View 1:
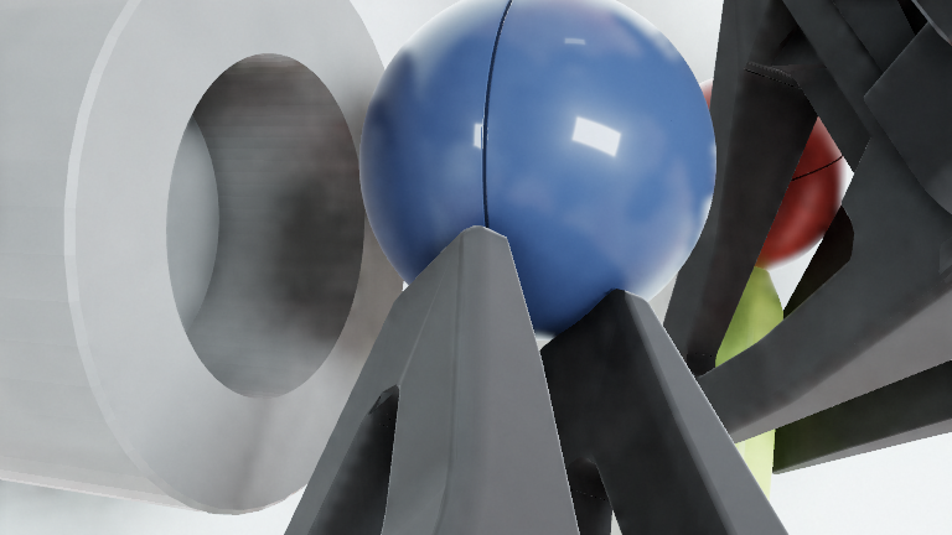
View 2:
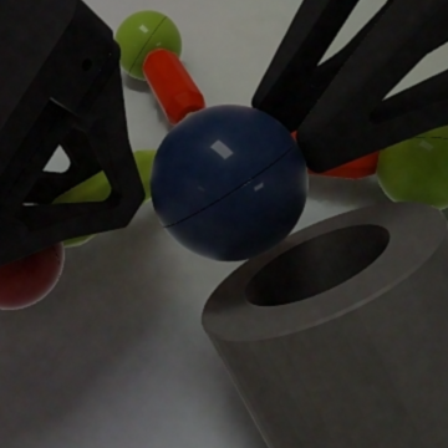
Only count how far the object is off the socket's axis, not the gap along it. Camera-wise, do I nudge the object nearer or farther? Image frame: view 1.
nearer

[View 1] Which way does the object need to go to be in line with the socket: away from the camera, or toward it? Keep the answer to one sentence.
It needs to go toward the camera.

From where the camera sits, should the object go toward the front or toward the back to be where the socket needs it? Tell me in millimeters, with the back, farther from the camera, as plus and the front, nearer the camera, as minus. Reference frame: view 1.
-4.1 mm

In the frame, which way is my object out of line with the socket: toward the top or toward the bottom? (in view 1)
top

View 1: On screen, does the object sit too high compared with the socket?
Yes

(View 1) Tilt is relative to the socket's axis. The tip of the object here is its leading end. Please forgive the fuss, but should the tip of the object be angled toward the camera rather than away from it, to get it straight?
No
